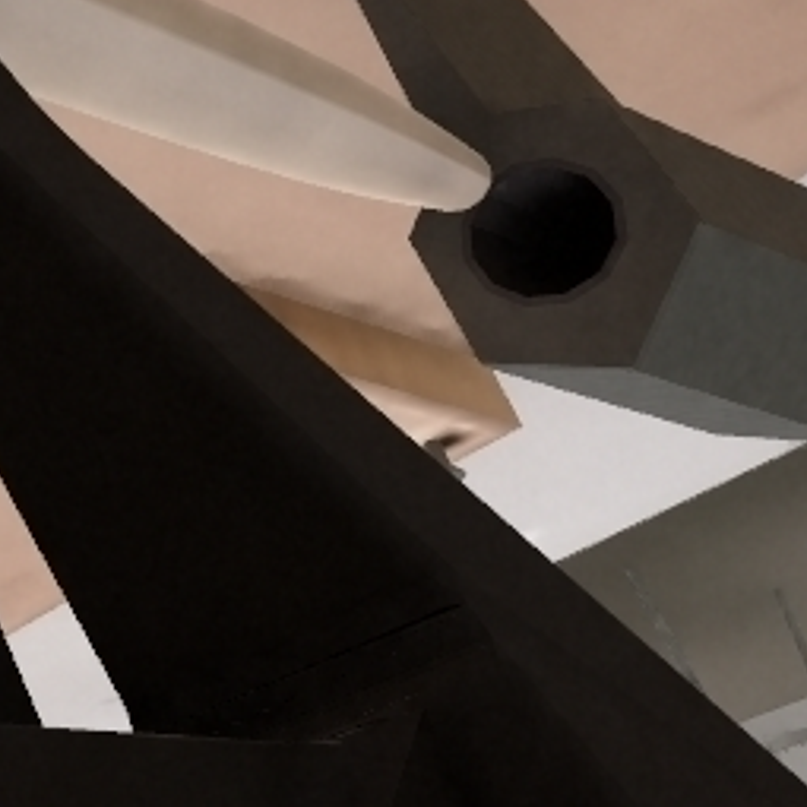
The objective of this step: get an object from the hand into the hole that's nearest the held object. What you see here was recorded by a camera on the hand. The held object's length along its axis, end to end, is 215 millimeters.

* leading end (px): (463, 183)
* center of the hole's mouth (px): (539, 231)
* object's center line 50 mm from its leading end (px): (119, 47)
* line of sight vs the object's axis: 33°
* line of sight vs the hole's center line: 33°
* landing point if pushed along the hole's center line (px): (481, 189)
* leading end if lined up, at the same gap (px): (521, 224)
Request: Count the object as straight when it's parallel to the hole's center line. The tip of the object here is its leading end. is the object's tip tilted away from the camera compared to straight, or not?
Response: yes
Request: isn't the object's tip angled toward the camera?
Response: no
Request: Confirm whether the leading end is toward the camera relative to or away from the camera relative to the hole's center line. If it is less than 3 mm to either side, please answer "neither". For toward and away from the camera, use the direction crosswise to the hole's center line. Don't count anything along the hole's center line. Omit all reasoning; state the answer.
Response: away
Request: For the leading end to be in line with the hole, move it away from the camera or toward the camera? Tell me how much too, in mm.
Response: toward, 7.0 mm
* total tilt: 3°
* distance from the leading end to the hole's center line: 7.2 mm
